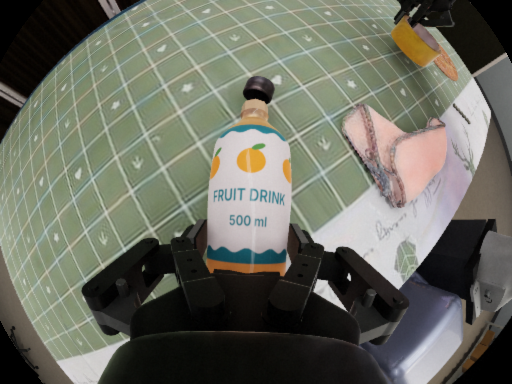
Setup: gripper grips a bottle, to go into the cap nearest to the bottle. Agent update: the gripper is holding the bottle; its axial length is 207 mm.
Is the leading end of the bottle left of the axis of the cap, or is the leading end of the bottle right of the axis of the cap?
Right
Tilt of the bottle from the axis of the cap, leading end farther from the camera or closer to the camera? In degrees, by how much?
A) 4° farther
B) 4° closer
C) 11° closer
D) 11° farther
D
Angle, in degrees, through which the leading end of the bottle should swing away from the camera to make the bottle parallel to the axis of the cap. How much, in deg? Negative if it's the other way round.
-11
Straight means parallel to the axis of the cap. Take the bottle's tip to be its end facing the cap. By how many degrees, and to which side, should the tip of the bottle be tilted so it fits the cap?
12° to the right
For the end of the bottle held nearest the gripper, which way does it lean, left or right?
right
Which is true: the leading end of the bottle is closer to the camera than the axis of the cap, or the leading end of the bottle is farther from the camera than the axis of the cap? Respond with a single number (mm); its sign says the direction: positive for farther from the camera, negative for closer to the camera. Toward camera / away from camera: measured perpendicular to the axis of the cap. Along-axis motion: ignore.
-2.8
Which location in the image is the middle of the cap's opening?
(256, 97)
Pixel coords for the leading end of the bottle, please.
(254, 107)
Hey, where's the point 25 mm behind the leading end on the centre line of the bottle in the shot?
(253, 128)
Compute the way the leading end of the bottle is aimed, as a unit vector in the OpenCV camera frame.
[0.05, -0.97, 0.26]
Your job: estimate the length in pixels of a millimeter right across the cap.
1.0
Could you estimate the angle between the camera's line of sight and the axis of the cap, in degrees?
57
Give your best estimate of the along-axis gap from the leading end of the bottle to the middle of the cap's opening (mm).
13.2
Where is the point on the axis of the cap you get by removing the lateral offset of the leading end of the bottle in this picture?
(252, 107)
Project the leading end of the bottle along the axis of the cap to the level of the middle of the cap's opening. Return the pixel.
(258, 96)
